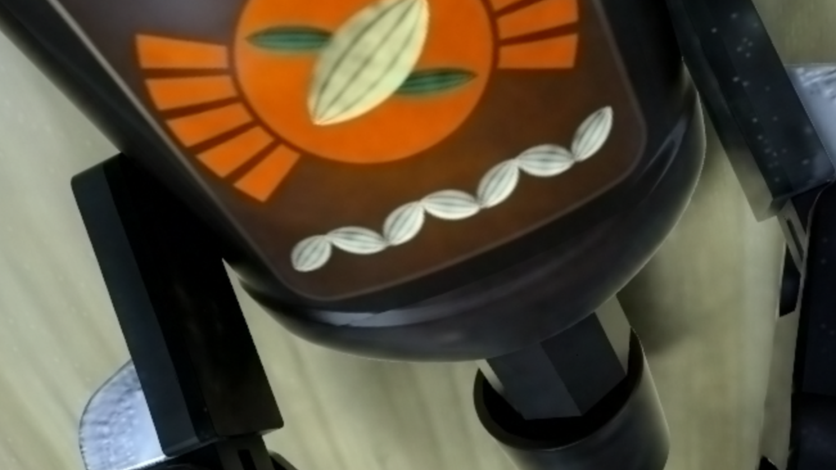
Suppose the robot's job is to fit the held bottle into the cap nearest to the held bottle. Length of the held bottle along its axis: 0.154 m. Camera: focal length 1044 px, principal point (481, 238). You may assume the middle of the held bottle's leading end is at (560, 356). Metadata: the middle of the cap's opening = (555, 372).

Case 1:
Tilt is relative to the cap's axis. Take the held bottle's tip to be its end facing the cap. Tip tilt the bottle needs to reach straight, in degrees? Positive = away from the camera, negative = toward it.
-2°
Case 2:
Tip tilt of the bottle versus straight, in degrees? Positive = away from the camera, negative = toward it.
+2°
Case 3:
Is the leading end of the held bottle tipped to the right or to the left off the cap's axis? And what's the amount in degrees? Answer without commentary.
1 degree right
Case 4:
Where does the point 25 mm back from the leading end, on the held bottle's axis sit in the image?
(510, 268)
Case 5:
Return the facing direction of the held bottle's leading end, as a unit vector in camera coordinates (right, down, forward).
[0.37, 0.63, 0.68]
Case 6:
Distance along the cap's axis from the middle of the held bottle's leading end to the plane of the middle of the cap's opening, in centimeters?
0.32 cm
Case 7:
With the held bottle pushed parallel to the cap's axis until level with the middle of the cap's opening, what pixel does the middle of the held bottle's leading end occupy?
(566, 367)
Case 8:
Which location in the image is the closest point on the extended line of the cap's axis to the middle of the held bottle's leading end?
(549, 361)
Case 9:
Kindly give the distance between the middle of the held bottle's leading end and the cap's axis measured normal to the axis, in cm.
0.21
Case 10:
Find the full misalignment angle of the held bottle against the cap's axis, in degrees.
3
